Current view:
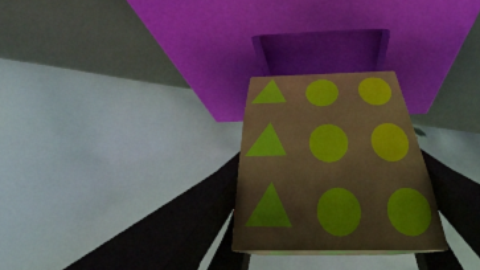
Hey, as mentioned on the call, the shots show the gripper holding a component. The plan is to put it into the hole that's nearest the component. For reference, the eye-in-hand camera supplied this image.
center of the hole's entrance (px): (322, 75)
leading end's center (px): (324, 107)
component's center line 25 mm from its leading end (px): (326, 161)
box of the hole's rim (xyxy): [249, 27, 391, 108]
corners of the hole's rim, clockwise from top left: (249, 35), (391, 27), (375, 104), (274, 108)
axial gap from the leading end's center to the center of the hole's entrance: 19.7 mm
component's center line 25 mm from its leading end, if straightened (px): (326, 160)
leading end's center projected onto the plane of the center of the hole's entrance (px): (323, 75)
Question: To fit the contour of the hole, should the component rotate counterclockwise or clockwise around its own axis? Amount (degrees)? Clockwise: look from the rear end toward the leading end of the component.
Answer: 0 degrees
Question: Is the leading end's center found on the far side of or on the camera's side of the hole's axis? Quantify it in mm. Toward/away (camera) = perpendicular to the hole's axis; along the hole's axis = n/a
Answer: 0.1 mm to the camera's side
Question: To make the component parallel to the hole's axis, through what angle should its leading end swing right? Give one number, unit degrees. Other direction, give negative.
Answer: 0
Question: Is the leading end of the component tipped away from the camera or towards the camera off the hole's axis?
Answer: towards
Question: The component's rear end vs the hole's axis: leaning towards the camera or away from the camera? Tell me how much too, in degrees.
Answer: 3 degrees away
